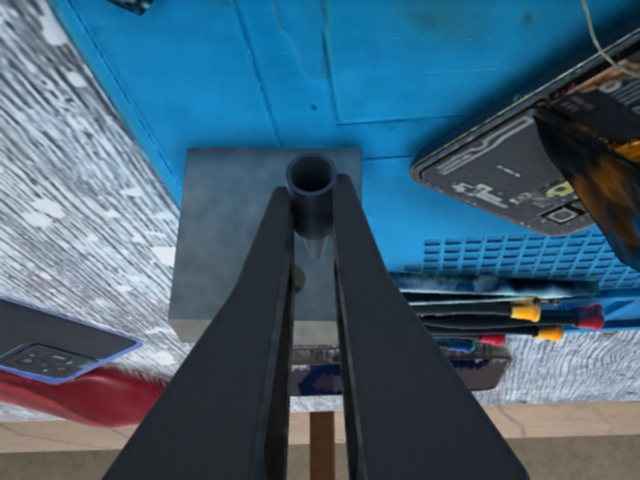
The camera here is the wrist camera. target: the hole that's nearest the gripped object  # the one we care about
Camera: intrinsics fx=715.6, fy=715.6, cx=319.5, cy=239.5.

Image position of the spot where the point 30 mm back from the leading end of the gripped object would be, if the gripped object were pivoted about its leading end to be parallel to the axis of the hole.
(313, 197)
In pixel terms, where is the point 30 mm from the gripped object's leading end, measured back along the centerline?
(314, 197)
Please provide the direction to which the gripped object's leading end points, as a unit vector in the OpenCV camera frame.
[0.01, 0.43, 0.90]
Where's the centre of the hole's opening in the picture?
(288, 279)
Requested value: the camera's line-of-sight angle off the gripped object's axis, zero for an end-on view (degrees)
24°
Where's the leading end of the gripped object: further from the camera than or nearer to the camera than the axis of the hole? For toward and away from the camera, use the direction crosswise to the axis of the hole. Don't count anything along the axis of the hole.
Nearer
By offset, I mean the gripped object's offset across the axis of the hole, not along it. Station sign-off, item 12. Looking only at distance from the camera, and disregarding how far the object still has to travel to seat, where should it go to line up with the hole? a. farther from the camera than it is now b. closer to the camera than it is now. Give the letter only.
a
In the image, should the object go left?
Yes
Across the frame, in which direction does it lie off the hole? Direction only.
right
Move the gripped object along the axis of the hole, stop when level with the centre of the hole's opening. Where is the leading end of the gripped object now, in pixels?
(318, 291)
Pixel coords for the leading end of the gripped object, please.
(316, 255)
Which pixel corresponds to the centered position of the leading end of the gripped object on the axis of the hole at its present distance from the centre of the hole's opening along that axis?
(282, 242)
